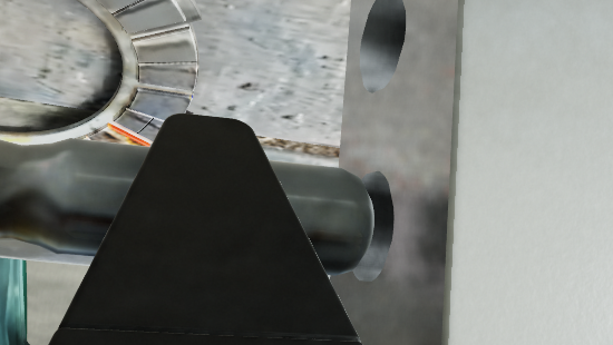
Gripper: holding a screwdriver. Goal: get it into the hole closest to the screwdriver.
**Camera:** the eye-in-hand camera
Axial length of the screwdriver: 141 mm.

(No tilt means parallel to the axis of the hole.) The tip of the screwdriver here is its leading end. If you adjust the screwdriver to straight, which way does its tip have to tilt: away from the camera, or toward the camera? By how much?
Away from the camera, 2 degrees
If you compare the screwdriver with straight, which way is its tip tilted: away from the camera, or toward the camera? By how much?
Toward the camera, 2 degrees
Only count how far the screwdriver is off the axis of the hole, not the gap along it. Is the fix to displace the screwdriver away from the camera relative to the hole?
Yes
